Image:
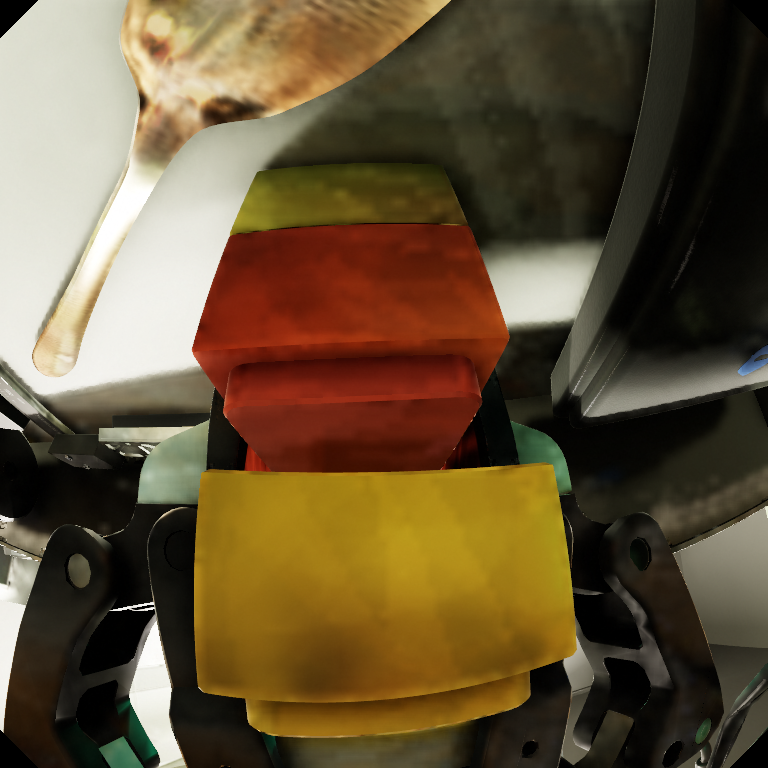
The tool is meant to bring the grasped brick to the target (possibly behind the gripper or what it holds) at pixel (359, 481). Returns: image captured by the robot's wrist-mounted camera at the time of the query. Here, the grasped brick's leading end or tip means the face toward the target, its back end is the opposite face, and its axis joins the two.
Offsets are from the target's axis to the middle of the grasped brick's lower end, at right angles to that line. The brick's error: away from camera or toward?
Away from the camera.
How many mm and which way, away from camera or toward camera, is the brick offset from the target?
2.0 mm away from the camera.
